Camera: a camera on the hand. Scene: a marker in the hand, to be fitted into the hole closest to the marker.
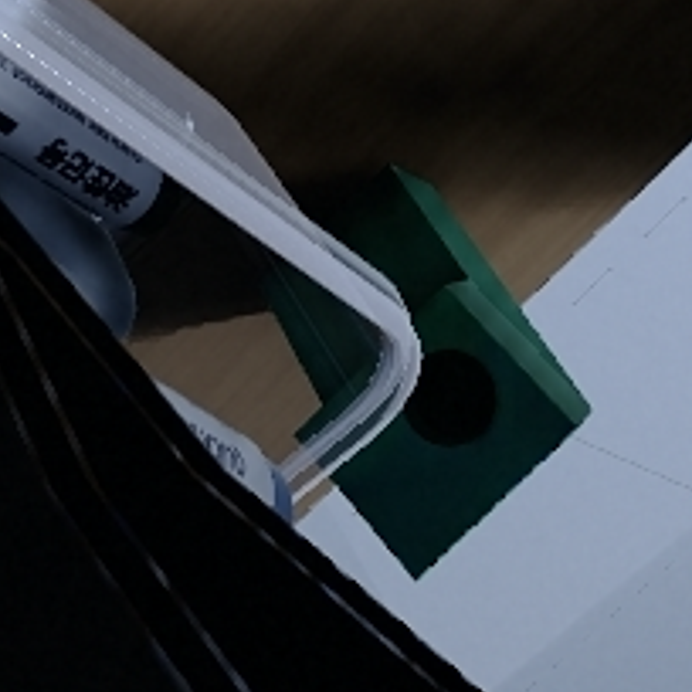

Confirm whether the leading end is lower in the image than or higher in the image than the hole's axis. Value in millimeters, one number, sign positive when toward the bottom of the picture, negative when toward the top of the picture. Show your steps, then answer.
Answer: Leading end at (236, 521), hole at (448, 397)
Gap along the axis ≈ 117.9 mm
Pushed straight in, it lands at (430, 404)
Its miss has a component of 7.6 px toward the bottom of the picture
Scale that way ≈ 5.84 px/mm
Offset = 7.6 / 5.84 = 1.3 mm
Final answer: 1.3
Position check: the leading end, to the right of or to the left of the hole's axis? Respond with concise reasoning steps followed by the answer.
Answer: Leading end at (236, 521), hole at (448, 397)
Gap along the axis ≈ 117.9 mm
Pushed straight in, it lands at (430, 404)
Its miss has a component of 17.8 px to the left
Scale that way ≈ 5.54 px/mm
Offset = 17.8 / 5.54 = 3.2 mm
Final answer: left
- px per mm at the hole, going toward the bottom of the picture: 5.8
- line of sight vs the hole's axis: 12 degrees
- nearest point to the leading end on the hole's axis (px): (263, 511)
